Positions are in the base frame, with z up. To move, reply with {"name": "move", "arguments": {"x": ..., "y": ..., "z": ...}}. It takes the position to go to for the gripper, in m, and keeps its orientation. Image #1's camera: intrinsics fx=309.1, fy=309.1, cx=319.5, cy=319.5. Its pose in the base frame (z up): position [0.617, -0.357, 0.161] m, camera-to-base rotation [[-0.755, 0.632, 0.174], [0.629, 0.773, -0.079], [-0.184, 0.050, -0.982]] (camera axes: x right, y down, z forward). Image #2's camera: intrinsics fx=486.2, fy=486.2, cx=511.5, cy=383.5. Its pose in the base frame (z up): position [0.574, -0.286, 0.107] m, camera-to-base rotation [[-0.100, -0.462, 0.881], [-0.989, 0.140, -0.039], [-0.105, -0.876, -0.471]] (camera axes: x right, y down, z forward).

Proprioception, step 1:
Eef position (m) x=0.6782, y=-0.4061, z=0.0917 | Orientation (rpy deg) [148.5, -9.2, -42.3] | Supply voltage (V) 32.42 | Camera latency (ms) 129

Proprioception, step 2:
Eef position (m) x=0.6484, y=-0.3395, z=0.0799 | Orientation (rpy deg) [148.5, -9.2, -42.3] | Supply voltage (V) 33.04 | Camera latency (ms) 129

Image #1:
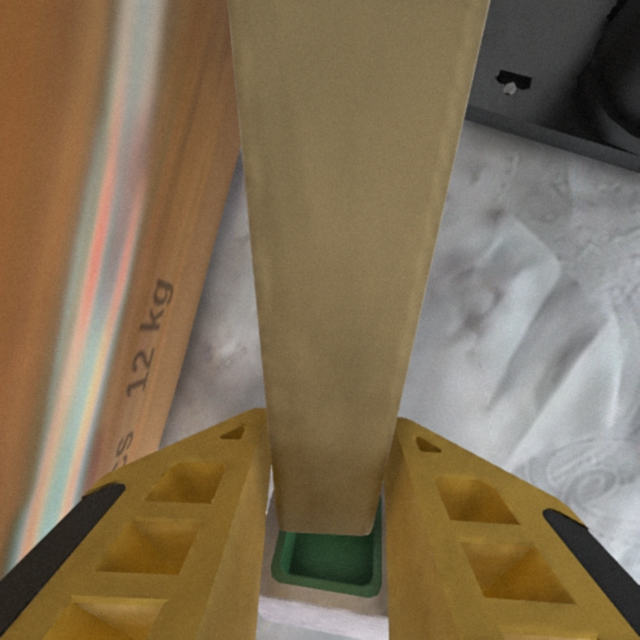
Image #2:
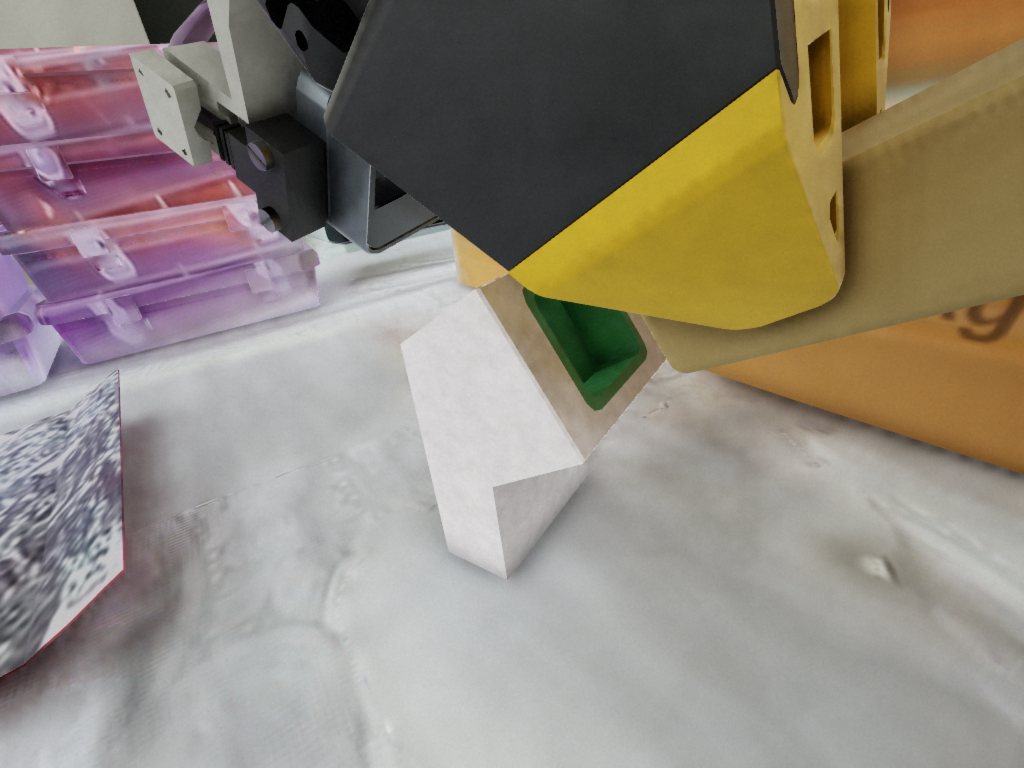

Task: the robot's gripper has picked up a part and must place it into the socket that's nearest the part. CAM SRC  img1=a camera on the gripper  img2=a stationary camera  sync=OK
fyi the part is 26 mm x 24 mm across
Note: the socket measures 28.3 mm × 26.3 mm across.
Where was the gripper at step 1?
x=0.6782, y=-0.4061, z=0.0917

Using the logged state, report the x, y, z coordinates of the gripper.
x=0.6484, y=-0.3395, z=0.0799
